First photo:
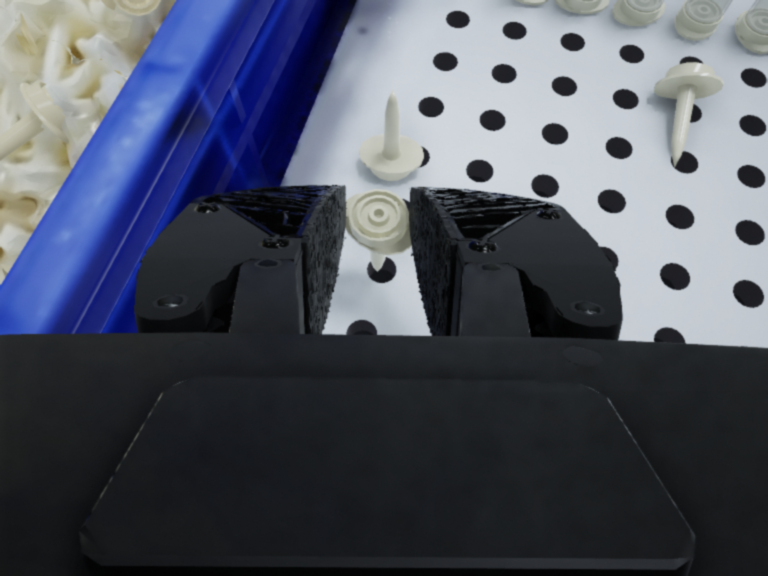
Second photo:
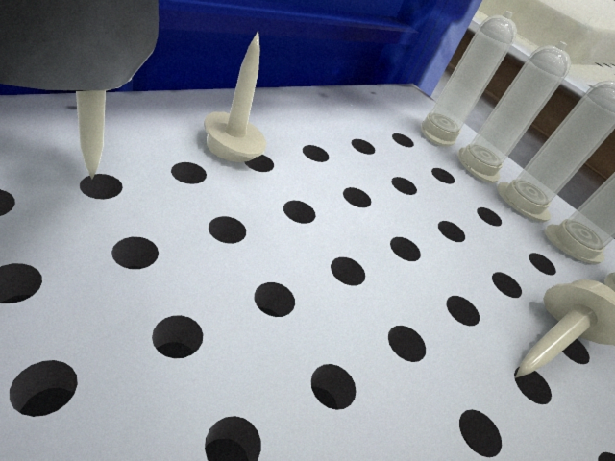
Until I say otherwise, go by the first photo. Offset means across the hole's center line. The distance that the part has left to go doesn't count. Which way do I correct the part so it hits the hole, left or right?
right
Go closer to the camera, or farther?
Farther.
